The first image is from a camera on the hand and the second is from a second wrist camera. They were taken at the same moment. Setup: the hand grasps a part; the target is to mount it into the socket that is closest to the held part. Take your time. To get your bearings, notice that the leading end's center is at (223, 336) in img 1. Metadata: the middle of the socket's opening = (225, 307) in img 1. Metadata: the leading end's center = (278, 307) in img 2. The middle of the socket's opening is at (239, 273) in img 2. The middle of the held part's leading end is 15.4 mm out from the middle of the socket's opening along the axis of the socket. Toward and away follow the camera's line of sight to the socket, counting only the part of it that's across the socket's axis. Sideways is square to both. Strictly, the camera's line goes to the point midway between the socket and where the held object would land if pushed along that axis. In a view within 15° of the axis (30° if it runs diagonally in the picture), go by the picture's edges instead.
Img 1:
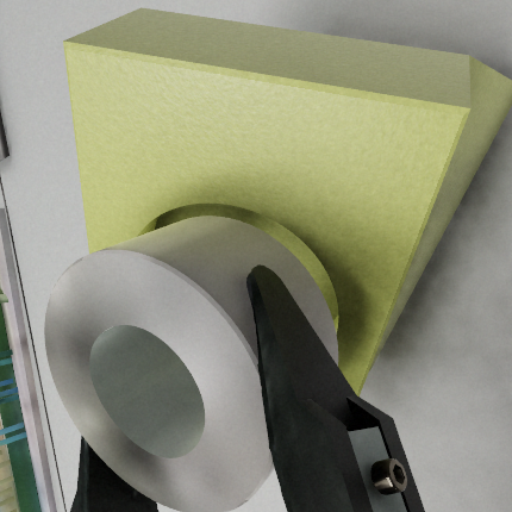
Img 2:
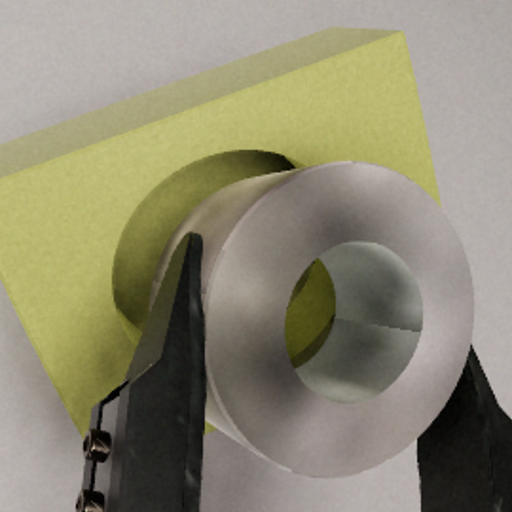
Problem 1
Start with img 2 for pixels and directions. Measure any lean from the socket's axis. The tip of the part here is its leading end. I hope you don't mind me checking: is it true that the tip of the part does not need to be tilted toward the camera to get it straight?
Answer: No
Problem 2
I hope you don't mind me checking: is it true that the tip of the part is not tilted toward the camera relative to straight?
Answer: Yes
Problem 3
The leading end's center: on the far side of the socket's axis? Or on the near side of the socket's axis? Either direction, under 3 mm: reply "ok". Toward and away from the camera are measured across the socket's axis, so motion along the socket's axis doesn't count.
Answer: far side
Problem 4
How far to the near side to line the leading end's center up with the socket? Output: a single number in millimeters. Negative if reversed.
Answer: +5.2
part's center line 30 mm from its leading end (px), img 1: (150, 388)
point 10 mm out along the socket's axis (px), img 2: (253, 288)
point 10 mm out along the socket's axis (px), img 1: (214, 328)
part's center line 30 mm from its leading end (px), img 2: (351, 321)
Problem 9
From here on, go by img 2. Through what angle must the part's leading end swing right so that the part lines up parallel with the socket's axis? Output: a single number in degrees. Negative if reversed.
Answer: +15.7
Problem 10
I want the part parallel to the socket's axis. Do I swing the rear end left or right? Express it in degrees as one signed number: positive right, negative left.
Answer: -15.7
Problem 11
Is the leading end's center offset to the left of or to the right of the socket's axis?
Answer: right
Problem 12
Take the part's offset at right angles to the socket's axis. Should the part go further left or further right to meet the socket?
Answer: left
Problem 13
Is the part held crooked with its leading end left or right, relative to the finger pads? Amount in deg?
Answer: left, 0.1 degrees
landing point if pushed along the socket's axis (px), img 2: (254, 283)
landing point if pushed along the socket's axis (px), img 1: (241, 302)
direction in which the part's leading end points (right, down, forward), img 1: [0.56, -0.40, 0.73]
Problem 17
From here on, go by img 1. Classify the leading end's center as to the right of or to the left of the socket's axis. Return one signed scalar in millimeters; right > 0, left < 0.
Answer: +3.3
